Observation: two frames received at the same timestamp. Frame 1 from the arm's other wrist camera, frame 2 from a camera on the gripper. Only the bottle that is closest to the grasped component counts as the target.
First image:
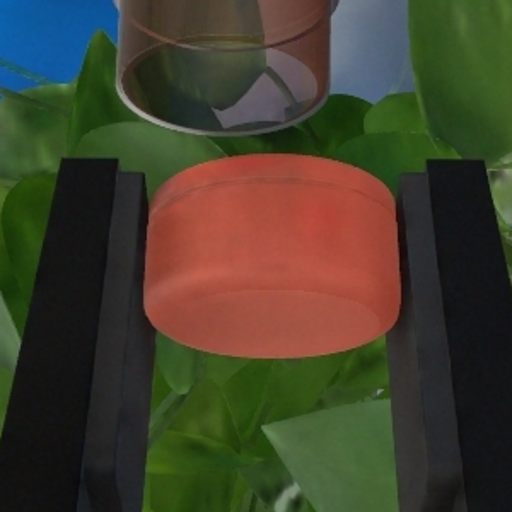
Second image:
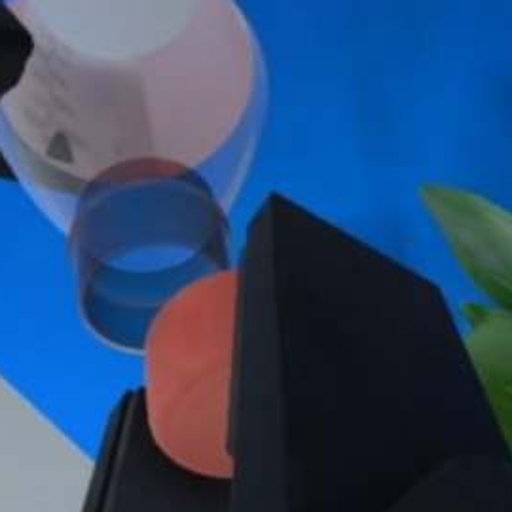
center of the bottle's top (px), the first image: (222, 89)
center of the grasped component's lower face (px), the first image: (272, 205)
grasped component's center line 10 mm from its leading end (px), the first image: (272, 284)
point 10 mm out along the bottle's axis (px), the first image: (220, 166)
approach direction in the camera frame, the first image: [0.02, -0.87, 0.50]
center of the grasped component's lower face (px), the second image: (241, 339)
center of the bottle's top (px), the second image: (157, 300)
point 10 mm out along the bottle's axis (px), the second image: (163, 346)
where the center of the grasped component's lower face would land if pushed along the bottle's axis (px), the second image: (230, 293)
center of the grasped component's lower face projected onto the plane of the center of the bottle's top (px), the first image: (272, 129)

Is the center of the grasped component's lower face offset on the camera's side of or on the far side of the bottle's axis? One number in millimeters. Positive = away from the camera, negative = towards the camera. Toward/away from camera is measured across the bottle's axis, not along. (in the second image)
1.5

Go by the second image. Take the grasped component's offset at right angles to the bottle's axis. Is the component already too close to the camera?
No

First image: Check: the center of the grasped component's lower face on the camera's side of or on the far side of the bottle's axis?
far side

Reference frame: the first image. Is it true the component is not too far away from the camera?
No
